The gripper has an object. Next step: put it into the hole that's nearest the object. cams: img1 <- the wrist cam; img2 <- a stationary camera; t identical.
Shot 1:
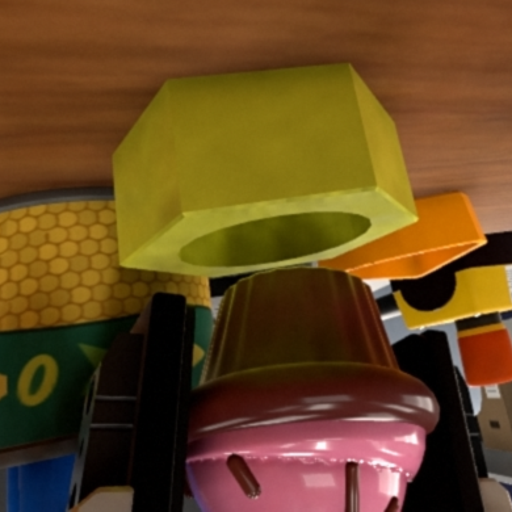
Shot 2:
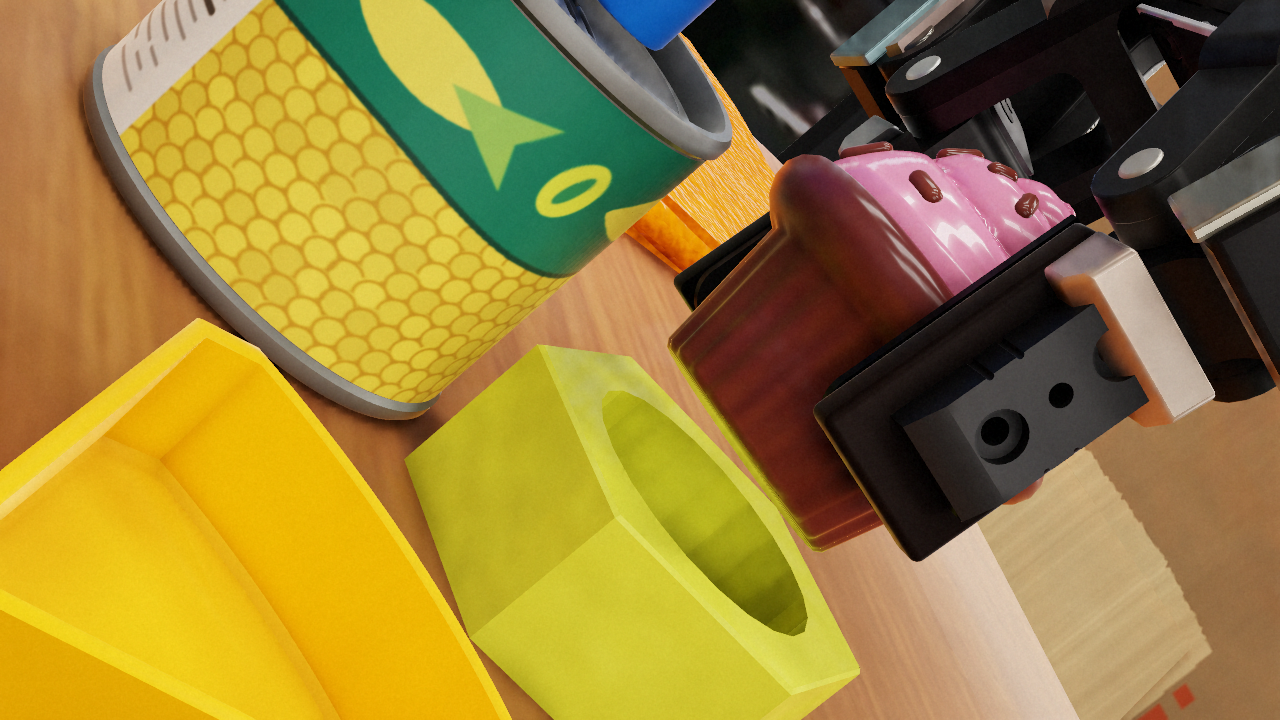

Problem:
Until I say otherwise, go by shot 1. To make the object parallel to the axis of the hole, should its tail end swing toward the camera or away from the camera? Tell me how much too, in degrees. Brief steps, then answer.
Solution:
If it were straight, the object would be seen about 83° from end-on
It's seen about 67° from end-on
Its tail end leans 83 - 67 = 16° toward the camera, so its leading end points away from the camera
Answer: 16° away
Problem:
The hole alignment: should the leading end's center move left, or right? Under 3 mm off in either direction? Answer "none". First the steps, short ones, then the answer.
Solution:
Leading end at [297, 297], hole at [277, 243]
Gap along the axis ≈ 10.9 mm
Pushed straight in, it lands at [289, 250]
Its miss has a component of 10.8 px right
Scale that way ≈ 4.6 px/mm
Offset = 10.8 / 4.6 = 2.3 mm
Answer: none
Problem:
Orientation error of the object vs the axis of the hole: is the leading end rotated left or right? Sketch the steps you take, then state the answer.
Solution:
Leading end at [297, 297]
30 mm back along its center line: [304, 447]
If it were straight, that would be at [322, 444]
The difference has a component of 18.0 px left
At about 5.14 px/mm, that's 18.0 / 5.14 = 3.5 mm
Its tail end leans asin(3.5 / 30) = 7° that way, so its leading end points right
Answer: Right
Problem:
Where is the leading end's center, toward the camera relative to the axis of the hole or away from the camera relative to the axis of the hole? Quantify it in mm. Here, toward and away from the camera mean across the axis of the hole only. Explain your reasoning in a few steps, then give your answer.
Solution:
Shot 1: leading end at [297, 297], hole at [277, 243]
Shot 2: leading end at [739, 448], hole at [706, 510]
Let g be the gap along the axis, d the offset away from shot 1's camera, and s the offset to the right in shot 1
s ≈ 2.3 mm
In shot 1 it looks 12.7 mm out along the axis: 0.97 g + 0.23 d = 12.7
In shot 2 it looks -3.4 mm across the axis (down is positive): -0.59 d + 0.81 s = -3.4
Solving: g = 11.0 mm, d = 8.9 mm
Answer: 8.9 mm away
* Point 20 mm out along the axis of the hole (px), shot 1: [293, 340]
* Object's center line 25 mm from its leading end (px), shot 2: [900, 333]
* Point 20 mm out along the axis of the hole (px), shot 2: [822, 415]
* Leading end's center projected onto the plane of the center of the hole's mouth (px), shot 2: [675, 501]
